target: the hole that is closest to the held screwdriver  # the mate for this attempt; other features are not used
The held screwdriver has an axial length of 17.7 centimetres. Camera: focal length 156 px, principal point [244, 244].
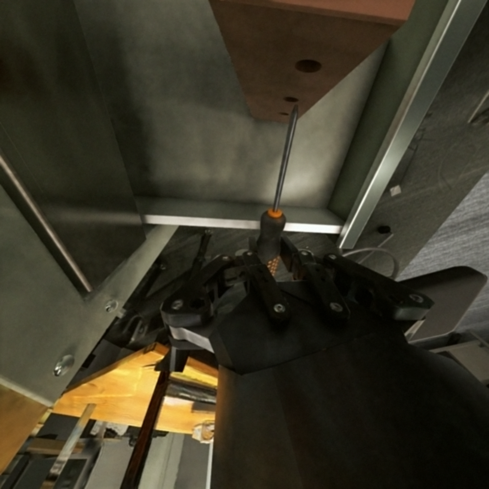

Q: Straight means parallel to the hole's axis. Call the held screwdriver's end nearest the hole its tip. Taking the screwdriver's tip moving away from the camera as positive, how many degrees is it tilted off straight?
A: -11°
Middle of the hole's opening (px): [290, 99]
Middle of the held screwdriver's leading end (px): [296, 104]
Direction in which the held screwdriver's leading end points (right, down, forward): [0.05, -0.73, -0.68]
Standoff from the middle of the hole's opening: 2.3 mm
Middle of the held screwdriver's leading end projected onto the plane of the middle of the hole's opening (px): [297, 99]
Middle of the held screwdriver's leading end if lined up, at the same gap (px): [289, 104]
